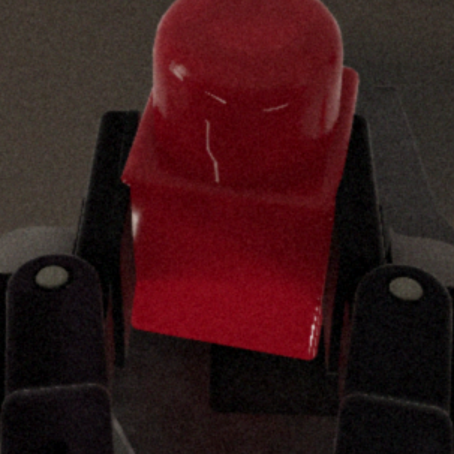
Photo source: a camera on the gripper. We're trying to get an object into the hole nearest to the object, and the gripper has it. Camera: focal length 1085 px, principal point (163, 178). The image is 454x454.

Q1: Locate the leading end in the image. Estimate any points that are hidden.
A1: (238, 271)

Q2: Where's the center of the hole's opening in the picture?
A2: (306, 331)

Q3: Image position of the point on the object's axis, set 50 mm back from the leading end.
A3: (247, 56)

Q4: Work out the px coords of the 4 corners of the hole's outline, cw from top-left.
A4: (212, 254), (392, 258), (411, 419), (209, 412)

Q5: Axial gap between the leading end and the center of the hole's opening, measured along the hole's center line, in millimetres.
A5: 14.7 mm

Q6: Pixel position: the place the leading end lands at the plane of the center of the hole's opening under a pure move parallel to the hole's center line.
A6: (235, 319)

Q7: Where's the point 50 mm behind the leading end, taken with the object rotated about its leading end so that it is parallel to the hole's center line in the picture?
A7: (249, 57)

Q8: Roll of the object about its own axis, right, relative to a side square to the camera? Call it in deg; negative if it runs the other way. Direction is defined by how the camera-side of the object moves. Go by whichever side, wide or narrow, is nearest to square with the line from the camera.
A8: -8

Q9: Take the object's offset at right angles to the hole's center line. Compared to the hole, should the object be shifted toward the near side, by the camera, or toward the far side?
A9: Toward the near side, 1.0 mm.

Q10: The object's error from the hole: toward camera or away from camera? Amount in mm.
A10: Away from camera, 1.0 mm.

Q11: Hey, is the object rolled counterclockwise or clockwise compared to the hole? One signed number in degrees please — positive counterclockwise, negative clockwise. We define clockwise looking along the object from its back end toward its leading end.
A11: -10

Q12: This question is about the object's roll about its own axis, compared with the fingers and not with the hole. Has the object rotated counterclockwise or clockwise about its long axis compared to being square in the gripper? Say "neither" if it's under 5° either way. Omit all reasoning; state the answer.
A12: Clockwise
